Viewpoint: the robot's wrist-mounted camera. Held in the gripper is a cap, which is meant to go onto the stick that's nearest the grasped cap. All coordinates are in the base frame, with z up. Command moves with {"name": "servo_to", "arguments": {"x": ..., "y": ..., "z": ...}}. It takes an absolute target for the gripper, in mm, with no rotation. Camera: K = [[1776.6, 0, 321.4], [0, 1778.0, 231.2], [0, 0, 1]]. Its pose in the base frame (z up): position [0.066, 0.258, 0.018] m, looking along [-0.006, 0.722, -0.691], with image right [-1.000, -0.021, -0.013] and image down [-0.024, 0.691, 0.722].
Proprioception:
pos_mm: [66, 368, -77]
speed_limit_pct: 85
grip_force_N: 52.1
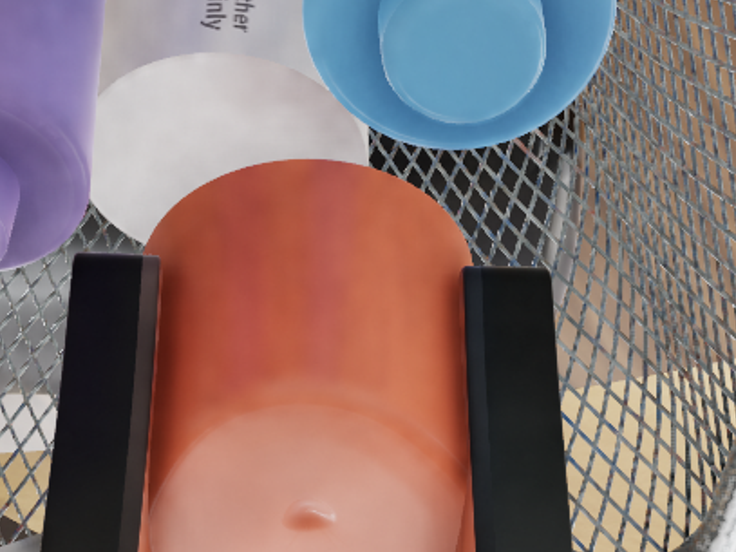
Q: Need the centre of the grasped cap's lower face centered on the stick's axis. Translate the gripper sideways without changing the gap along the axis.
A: {"name": "servo_to", "arguments": {"x": 74, "y": 368, "z": -77}}
